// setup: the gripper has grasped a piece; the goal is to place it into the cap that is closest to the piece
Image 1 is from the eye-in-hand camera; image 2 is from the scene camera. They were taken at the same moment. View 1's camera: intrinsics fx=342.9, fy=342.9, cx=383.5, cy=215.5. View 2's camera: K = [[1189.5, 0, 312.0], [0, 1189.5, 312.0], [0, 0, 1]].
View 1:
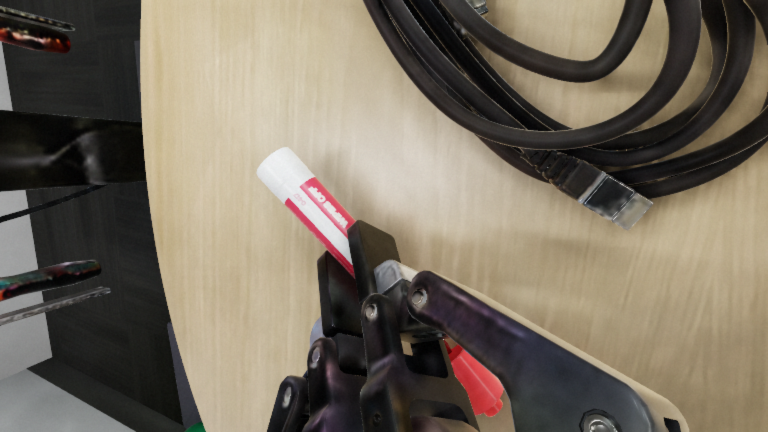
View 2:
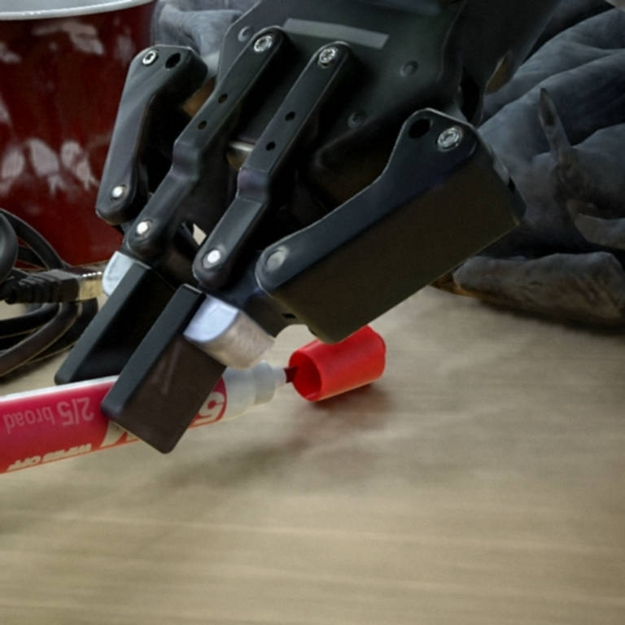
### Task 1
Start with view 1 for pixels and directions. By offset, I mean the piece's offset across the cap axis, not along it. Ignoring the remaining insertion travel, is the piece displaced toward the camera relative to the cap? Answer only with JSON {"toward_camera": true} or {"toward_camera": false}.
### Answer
{"toward_camera": true}
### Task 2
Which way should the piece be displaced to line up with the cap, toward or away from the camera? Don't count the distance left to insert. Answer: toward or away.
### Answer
away
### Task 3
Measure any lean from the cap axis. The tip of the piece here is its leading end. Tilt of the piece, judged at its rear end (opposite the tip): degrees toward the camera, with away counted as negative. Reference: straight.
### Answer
9°
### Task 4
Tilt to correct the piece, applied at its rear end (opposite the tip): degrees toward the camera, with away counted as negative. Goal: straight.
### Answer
-9°
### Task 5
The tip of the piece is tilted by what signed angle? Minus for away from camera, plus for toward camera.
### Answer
-9°
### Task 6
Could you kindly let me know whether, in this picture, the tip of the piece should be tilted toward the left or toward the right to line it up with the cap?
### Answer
The tip should be tilted toward the left.
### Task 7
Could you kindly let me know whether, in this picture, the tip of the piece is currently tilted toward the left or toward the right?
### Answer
The tip is tilted toward the right.
